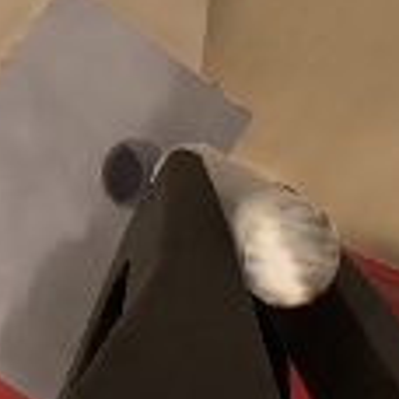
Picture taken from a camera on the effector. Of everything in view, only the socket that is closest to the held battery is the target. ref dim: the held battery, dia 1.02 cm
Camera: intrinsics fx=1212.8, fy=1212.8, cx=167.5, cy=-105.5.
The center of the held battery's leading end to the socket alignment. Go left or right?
Right
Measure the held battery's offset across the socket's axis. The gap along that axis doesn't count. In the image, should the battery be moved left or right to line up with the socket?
Right
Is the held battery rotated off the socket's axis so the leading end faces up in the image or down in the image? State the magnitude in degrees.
9° up
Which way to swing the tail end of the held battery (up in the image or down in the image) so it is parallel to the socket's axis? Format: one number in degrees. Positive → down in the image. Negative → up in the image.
-9
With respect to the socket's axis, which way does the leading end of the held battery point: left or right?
Right
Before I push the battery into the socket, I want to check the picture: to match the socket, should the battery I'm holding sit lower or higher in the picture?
higher
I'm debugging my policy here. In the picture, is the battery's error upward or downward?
Downward
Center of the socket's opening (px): (135, 173)
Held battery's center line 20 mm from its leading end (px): (227, 208)
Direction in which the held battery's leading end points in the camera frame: [-0.21, 0.07, 0.98]
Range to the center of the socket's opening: 20.5 cm
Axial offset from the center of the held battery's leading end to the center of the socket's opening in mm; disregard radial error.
Hard to tell from nearly end-on: about 38 to 59 mm. A look from the side would help.
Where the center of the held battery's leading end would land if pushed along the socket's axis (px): (112, 180)
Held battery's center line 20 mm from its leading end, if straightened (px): (239, 180)
